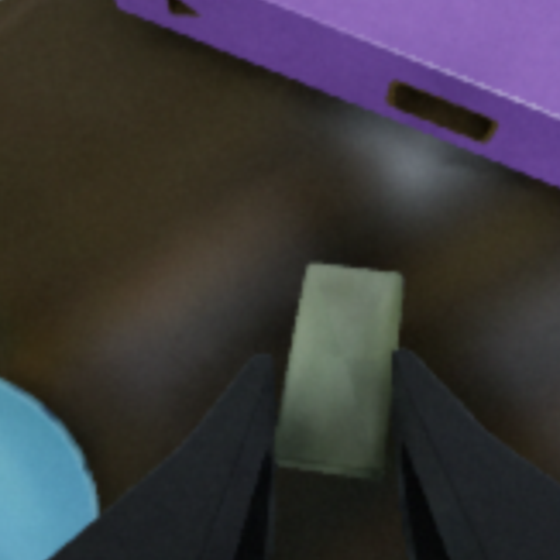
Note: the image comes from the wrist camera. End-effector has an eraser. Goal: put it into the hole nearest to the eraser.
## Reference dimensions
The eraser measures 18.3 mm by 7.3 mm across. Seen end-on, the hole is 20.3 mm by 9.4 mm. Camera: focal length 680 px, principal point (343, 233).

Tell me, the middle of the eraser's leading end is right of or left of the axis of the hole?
Left

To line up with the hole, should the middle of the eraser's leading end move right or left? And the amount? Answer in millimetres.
Right, 3.5 mm

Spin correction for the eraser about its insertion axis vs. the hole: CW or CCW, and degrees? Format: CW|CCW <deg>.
CW 9

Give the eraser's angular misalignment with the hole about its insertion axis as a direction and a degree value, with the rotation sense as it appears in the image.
anticlockwise 9 deg

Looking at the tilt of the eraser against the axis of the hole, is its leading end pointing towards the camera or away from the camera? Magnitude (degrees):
Away, 13°

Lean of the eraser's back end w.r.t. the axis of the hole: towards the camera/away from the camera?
Towards

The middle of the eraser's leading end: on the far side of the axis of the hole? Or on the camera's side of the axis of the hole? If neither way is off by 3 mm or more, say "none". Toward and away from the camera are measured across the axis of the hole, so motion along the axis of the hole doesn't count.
Far side

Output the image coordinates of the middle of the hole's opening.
(440, 112)

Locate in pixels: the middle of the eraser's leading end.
(355, 274)

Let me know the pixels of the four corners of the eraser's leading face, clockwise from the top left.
(307, 259), (405, 271), (402, 289), (308, 277)

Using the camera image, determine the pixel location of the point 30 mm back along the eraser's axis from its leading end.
(332, 432)

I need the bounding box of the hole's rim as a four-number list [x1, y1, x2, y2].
[390, 81, 495, 141]

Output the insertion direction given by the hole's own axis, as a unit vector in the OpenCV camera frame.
[0.37, -0.87, 0.31]

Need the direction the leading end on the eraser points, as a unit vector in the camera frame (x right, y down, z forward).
[0.14, -0.85, 0.51]

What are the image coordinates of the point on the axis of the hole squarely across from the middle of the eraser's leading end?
(375, 276)

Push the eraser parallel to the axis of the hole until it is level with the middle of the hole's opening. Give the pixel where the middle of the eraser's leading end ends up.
(421, 115)
